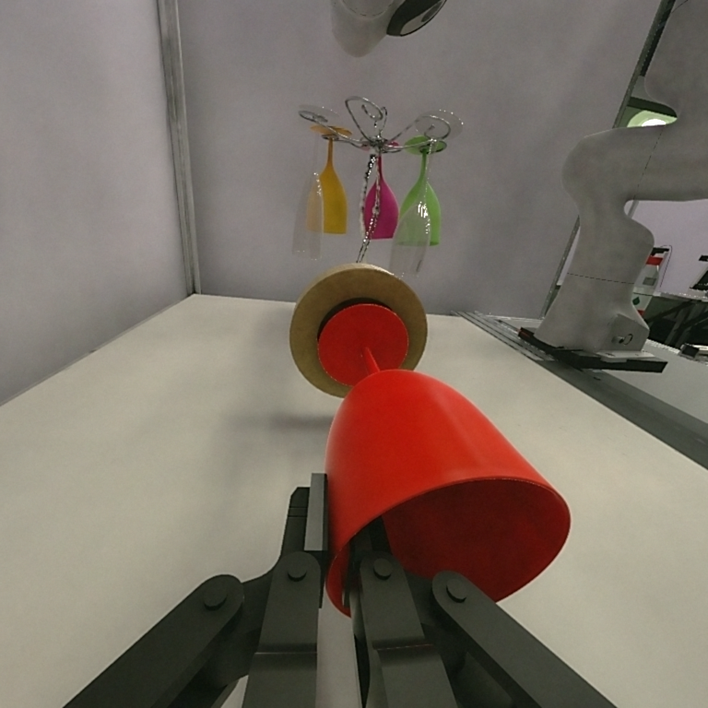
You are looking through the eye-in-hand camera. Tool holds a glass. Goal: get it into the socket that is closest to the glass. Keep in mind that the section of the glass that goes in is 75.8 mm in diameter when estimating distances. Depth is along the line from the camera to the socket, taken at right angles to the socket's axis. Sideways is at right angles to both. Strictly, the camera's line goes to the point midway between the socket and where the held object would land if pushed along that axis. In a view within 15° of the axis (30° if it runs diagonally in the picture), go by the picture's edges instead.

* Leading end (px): (363, 347)
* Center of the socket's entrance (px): (360, 340)
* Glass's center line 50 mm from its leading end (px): (376, 379)
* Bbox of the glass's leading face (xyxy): [318, 304, 407, 385]
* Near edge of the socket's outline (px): (344, 300)
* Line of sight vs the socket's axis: 23°
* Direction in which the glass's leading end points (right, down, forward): [-0.15, -0.45, 0.88]
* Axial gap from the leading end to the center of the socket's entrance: 16.5 mm
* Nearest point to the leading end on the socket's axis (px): (363, 347)
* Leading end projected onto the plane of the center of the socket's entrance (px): (360, 340)
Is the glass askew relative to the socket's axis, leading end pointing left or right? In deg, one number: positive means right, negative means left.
0
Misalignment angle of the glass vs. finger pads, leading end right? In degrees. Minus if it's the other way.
-4
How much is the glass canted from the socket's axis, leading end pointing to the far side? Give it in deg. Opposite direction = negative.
-3
